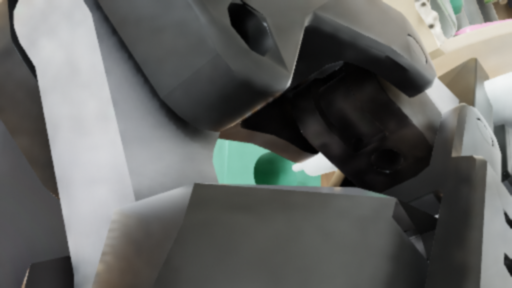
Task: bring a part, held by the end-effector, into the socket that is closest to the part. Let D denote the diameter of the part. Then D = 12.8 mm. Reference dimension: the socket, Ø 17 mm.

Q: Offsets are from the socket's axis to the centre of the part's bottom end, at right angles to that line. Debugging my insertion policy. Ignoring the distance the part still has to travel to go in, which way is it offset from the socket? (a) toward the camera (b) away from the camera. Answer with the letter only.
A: b
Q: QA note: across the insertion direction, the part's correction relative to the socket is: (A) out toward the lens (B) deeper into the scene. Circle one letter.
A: A
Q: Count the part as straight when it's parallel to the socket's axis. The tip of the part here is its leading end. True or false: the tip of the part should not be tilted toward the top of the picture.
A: True
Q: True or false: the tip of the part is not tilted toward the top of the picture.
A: False
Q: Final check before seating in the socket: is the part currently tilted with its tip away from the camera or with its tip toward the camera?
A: It is tilted with its tip 3° away from the camera.
